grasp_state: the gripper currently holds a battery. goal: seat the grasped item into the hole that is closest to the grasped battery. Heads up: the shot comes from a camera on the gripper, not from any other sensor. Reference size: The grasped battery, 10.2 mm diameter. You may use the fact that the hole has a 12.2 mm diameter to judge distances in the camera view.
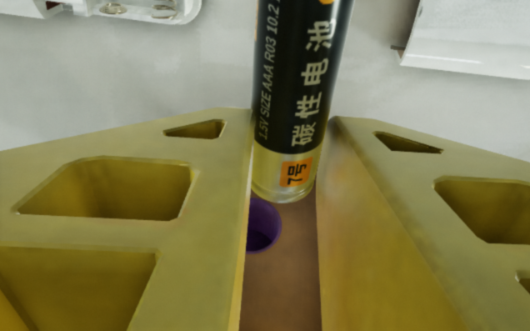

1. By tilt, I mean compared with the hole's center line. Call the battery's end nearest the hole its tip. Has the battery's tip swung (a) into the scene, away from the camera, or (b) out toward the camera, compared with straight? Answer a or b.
b

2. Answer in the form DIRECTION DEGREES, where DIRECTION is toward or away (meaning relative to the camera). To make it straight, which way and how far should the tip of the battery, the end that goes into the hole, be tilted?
away 9

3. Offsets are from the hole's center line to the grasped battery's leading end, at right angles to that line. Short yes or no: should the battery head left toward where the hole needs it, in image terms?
Yes

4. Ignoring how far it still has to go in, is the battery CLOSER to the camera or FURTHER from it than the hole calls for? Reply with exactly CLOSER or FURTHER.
CLOSER

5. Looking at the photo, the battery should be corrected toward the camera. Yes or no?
No
